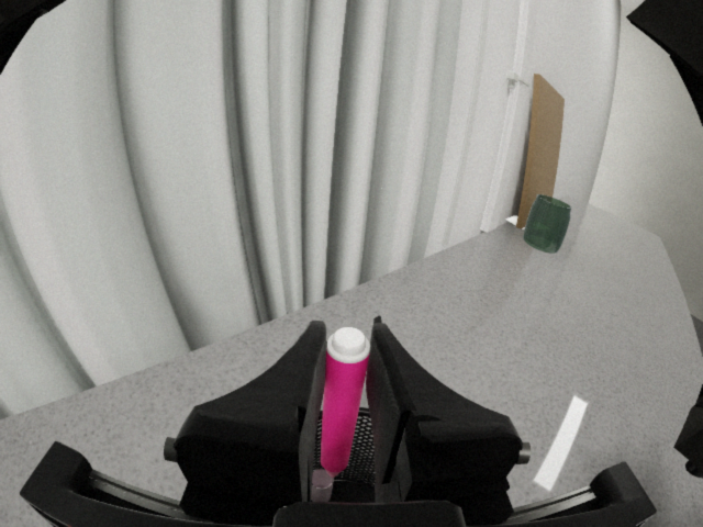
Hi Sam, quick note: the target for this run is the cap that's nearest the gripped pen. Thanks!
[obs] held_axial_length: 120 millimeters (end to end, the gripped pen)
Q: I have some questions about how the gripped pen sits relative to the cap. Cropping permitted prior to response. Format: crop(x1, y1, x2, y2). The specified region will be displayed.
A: crop(290, 410, 400, 520)
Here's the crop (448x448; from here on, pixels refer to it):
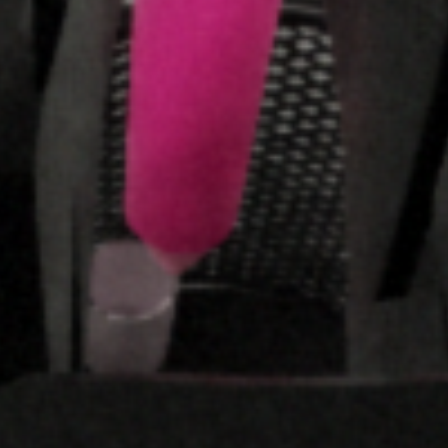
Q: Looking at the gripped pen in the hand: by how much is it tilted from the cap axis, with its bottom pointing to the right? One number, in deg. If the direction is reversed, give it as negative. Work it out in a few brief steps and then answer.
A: Bottom at (173, 266)
50 mm back along its center line: (192, 115)
If it were straight, that would be at (197, 113)
The difference has a component of 4.7 px to the left
At about 8.28 px/mm, that's 4.7 / 8.28 = 0.6 mm
Its rear end leans asin(0.6 / 50) = 1° that way, so its bottom points to the right
So: 1
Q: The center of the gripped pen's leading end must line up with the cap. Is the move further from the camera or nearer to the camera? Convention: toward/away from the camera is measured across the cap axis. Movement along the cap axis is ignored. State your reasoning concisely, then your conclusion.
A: Bottom at (173, 266), cap at (128, 279)
Gap along the axis ≈ 17.6 mm
Pushed straight in, it lands at (167, 305)
Its miss has a component of 21.7 px nearer to the camera
Scale that way ≈ 5.26 px/mm
Offset = 21.7 / 5.26 = 4.1 mm
So: Further
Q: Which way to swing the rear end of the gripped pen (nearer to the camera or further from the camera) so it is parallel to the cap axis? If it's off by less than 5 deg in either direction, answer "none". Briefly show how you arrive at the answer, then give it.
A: If it were straight, the gripped pen would be seen about 23° from end-on
It's seen about 23° from end-on
Its rear end leans 23 - 23 = 0°
So: none
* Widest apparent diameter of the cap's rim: 88 px
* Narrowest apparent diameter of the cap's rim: 74 px
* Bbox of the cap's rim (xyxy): [84, 242, 172, 317]
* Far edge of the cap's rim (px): (133, 242)
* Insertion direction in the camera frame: [-0.10, 0.87, 0.48]
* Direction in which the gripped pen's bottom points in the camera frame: [-0.09, 0.87, 0.48]
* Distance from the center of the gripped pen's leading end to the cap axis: 7.9 mm
